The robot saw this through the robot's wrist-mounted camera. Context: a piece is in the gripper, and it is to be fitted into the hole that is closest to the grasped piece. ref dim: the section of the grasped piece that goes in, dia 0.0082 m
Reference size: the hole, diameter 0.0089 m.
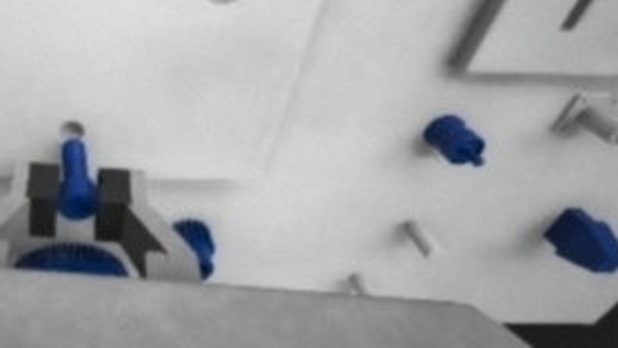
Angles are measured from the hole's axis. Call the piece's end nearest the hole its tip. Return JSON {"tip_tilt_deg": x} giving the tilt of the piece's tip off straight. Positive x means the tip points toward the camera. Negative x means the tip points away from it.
{"tip_tilt_deg": 4}
